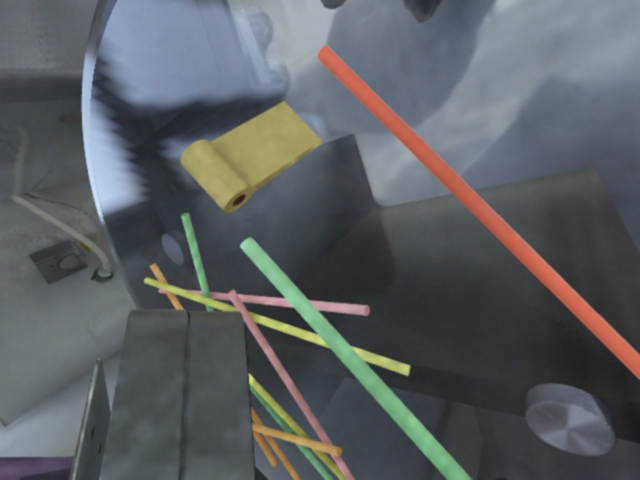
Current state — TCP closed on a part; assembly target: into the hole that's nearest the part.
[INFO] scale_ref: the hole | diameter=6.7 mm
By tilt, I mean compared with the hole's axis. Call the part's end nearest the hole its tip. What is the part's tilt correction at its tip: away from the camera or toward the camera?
The tip needs 8° toward the camera.

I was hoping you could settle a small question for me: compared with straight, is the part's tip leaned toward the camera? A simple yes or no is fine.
No
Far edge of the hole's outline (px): [240, 202]
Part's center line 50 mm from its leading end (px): [331, 337]
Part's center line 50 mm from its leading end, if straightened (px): [330, 336]
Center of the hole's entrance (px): [239, 200]
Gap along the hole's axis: 15.9 mm
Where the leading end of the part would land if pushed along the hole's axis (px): [220, 214]
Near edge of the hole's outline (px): [237, 197]
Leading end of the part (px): [246, 242]

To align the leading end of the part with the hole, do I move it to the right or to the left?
Right

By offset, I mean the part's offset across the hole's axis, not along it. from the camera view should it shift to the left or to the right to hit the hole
to the right
